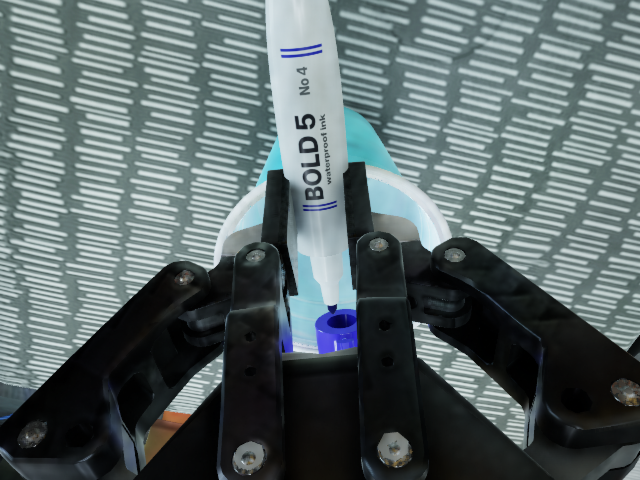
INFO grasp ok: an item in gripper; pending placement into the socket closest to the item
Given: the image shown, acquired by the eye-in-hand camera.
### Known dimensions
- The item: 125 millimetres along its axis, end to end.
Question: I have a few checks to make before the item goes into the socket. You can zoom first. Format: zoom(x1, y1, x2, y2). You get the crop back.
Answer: zoom(270, 250, 390, 370)
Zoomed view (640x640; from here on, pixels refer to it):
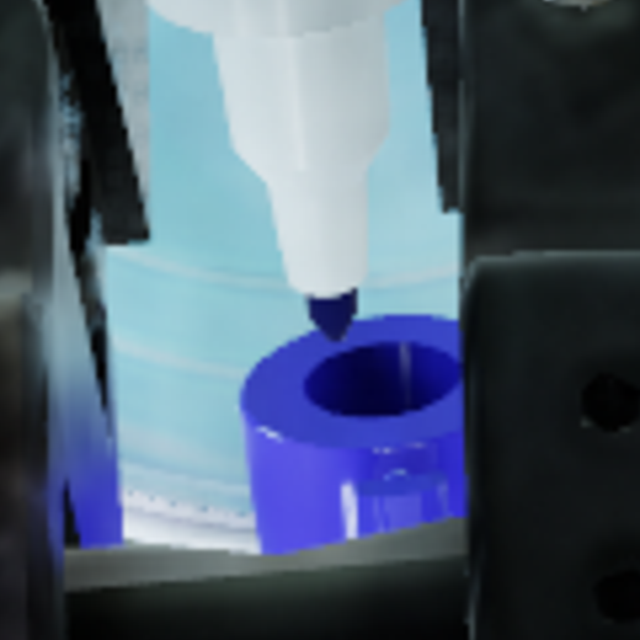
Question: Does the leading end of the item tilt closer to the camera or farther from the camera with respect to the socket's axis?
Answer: Farther
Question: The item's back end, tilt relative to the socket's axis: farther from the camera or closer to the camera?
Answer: Closer
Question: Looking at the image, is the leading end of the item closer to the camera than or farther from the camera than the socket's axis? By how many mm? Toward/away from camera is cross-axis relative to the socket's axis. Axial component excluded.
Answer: 4.9 mm closer
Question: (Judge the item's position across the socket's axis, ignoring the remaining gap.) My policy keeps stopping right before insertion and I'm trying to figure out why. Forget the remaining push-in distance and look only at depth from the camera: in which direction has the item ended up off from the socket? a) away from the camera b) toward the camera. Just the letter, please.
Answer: b
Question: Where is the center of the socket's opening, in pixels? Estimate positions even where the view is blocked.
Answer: (381, 381)
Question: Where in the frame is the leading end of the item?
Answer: (336, 341)
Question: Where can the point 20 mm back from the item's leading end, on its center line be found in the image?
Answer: (313, 155)
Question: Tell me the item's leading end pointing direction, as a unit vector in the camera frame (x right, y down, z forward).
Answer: [0.10, 0.74, 0.66]
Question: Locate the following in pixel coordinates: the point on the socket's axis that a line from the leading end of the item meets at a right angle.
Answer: (374, 297)
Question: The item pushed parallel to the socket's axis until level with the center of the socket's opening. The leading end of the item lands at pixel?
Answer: (345, 426)
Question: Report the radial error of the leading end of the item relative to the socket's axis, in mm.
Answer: 5.8
